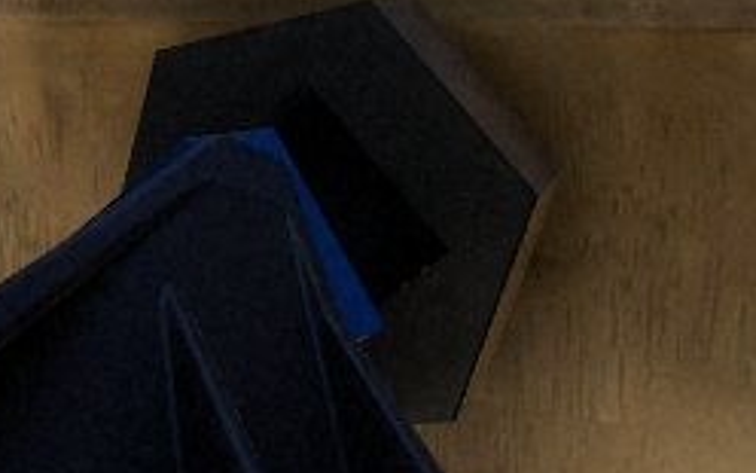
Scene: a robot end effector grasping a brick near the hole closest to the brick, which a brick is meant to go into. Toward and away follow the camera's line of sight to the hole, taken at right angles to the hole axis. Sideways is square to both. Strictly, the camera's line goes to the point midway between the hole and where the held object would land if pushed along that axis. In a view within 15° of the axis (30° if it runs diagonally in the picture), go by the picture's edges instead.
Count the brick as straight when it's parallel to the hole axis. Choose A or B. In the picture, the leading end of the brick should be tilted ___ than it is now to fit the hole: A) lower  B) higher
B
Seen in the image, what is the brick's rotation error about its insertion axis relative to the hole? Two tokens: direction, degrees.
clockwise 7
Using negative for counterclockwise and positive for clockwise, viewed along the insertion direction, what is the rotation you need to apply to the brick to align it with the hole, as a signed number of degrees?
-7°
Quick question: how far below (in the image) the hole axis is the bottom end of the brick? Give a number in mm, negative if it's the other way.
2
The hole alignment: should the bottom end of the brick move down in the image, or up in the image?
Up
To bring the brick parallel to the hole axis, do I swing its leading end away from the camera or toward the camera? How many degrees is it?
Away, 8 degrees
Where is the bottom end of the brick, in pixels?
[252, 275]
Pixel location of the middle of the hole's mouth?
[299, 230]
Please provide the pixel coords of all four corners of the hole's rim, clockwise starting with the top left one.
[165, 212], [305, 77], [449, 251], [293, 376]
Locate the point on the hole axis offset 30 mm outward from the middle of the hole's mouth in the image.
[216, 276]
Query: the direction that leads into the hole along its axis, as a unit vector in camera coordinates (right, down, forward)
[0.39, -0.15, 0.91]
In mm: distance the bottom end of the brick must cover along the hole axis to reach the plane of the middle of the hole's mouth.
21 mm
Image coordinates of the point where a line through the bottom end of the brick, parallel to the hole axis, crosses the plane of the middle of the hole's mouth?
[306, 243]
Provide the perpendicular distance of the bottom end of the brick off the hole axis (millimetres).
2 mm
